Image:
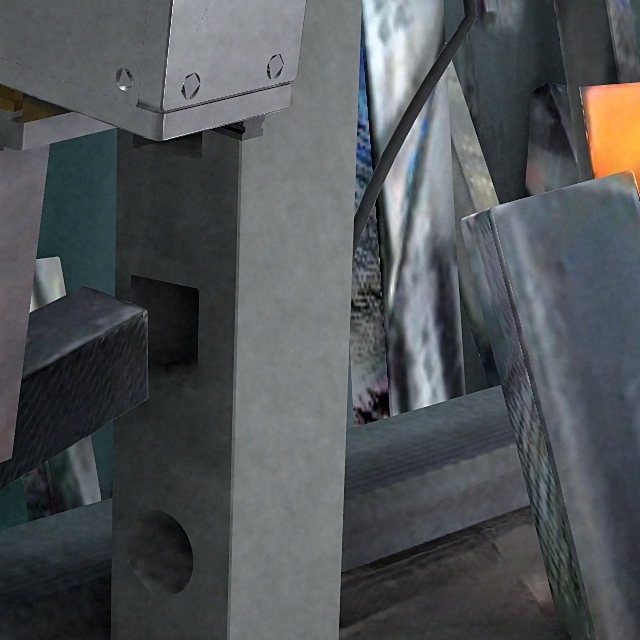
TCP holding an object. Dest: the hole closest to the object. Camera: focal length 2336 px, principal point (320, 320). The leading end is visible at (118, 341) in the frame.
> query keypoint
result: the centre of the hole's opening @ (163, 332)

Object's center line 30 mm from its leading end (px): (36, 385)
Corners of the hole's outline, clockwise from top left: (130, 274), (199, 289), (197, 390), (129, 374)
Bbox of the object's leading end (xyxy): [87, 282, 149, 399]
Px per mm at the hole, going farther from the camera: 2.7
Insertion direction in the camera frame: [0.61, -0.16, 0.77]
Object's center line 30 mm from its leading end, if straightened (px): (36, 361)
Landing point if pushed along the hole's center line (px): (163, 329)

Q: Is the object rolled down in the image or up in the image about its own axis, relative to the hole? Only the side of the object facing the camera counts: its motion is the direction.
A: Down

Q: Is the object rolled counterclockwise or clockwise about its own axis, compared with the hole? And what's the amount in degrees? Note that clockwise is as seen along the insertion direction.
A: Clockwise, 10°

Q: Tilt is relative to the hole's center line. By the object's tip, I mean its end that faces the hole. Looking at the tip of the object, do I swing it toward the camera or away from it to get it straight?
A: Away

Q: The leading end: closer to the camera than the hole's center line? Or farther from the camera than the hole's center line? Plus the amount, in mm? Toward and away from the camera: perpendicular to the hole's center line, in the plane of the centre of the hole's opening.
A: Closer, 0.2 mm

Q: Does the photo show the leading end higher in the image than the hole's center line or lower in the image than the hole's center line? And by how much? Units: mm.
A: Higher, 0.7 mm

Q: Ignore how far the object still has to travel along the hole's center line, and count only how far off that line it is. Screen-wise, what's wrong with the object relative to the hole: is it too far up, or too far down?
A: It's too far up on the screen.

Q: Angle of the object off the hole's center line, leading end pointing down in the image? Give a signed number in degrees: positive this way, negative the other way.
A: -11

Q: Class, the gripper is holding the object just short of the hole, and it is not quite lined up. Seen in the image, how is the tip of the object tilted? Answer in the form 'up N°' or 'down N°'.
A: up 11°
